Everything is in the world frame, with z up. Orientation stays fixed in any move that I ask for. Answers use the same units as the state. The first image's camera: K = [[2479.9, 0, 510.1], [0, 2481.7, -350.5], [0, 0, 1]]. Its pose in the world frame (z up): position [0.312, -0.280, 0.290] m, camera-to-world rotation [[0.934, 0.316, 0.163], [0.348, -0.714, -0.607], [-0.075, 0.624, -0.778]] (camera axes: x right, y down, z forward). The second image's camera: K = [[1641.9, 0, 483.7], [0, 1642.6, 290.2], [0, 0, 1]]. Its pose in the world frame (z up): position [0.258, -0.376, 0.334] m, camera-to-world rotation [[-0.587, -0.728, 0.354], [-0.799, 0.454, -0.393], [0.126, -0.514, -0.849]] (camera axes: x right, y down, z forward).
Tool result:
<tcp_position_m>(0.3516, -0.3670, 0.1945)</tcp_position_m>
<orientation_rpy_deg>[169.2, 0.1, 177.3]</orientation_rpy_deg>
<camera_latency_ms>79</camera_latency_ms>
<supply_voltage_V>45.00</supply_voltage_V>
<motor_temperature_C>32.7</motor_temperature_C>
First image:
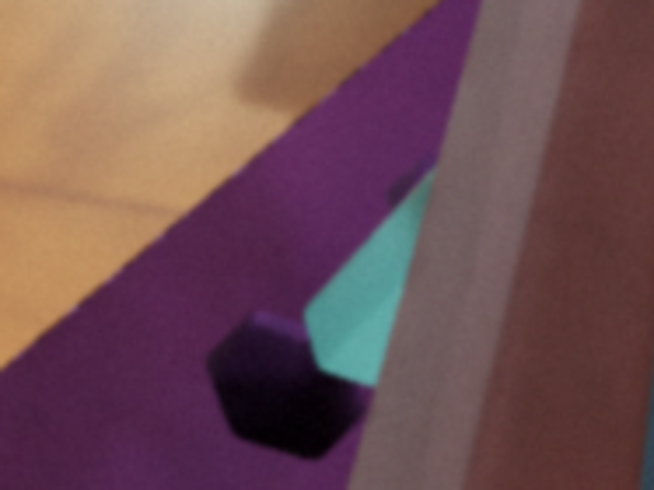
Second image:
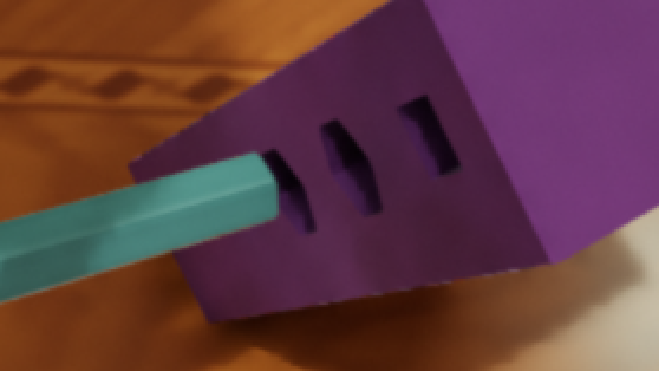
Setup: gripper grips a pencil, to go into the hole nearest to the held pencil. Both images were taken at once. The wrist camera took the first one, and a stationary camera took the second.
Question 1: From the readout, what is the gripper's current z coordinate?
0.1945 m

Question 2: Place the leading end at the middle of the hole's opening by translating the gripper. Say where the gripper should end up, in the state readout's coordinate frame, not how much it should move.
(0.3491, -0.3778, 0.1933)

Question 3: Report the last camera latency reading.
79 ms
